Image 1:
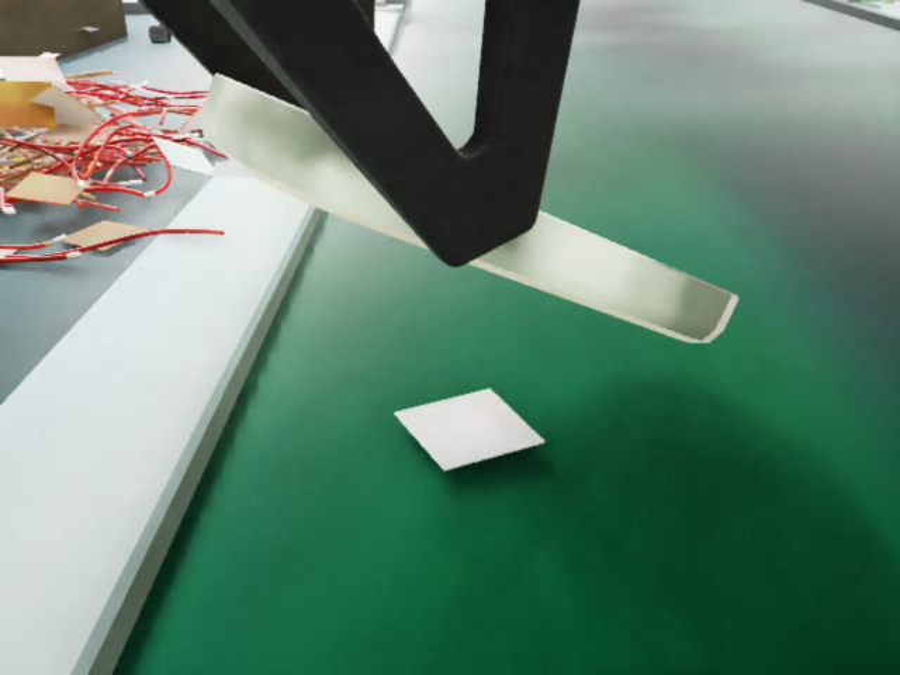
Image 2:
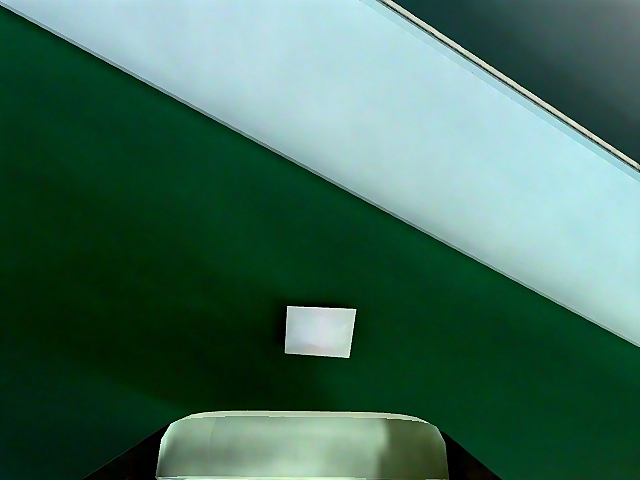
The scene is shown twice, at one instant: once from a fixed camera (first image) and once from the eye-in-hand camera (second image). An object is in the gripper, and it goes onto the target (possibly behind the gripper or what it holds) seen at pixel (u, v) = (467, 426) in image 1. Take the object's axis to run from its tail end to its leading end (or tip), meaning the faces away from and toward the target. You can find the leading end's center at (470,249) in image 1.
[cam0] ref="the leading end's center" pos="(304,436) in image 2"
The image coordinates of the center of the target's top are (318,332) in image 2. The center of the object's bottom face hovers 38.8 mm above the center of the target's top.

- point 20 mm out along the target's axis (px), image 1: (467,338)
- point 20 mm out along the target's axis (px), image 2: (314,380)
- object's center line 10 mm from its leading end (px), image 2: (303,478)
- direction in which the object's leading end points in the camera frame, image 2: [0.01, -0.88, 0.47]
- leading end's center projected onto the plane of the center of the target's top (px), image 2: (314,331)
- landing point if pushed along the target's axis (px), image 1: (470,430)
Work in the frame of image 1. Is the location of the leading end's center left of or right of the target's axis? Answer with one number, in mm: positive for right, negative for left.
0.5
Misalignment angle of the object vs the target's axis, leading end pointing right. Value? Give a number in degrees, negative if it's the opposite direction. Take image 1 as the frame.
-23.0
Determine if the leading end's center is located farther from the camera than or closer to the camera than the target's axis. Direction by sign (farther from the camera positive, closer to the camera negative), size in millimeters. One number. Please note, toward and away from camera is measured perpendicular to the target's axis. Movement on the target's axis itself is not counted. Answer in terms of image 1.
-1.4
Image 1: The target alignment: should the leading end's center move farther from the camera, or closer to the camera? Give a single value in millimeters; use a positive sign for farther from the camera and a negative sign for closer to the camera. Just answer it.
1.4
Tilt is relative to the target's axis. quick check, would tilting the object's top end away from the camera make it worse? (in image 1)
yes
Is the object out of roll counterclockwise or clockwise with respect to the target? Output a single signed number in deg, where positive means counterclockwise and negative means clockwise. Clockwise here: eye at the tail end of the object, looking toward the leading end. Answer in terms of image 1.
-0.3
